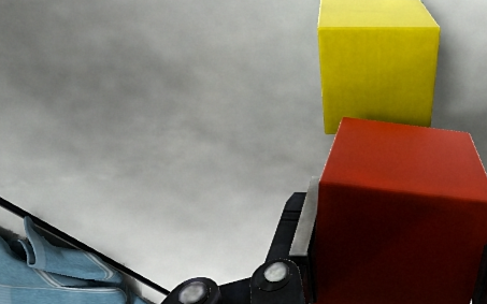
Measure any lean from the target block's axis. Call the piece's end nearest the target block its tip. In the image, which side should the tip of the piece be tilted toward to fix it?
Left

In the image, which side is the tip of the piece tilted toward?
Right

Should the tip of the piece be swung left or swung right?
It should be swung left.

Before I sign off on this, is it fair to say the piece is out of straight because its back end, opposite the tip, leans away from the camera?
No

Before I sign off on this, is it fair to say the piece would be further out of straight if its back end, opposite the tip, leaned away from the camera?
No

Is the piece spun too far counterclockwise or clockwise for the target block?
Clockwise

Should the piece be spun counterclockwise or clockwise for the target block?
Counterclockwise

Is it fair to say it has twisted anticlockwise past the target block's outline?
No

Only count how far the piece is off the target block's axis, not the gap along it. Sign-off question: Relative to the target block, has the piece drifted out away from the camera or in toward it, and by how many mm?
Out away from the camera, 29 mm

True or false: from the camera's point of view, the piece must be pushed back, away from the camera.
False

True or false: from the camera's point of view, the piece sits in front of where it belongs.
False
